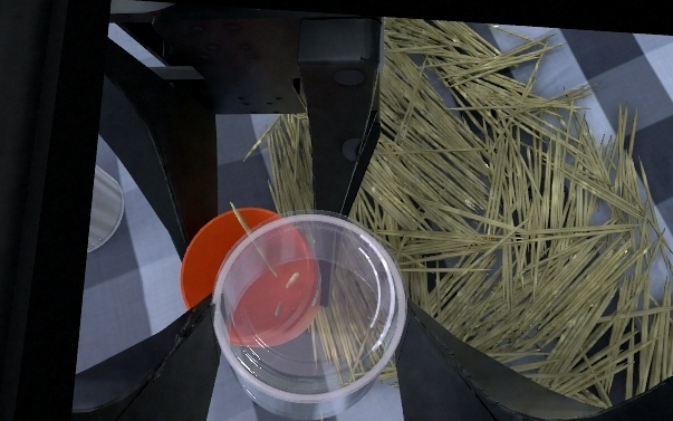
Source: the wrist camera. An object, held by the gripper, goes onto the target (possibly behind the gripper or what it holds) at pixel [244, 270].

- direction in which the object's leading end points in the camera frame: [-0.07, 0.57, 0.82]
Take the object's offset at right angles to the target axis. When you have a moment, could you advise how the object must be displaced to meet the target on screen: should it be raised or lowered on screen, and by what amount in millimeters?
Raised, 20.8 mm
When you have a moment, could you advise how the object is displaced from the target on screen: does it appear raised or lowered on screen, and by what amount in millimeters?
Lowered, 20.8 mm
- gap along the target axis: 13.8 mm
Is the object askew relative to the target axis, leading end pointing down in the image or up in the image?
down
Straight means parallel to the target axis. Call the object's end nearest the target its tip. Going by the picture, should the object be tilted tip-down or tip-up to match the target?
tip-up
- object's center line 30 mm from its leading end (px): [310, 295]
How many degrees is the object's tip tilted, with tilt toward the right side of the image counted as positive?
-9°
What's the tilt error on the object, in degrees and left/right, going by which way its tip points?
9° left
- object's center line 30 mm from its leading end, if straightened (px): [291, 322]
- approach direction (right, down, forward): [0.08, 0.38, 0.92]
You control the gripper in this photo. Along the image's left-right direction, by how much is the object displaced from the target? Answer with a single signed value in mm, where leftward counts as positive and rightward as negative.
-24.1 mm
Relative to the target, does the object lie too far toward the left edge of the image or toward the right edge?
It lies too far toward the right edge.
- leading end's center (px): [308, 331]
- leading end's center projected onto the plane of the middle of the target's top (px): [314, 335]
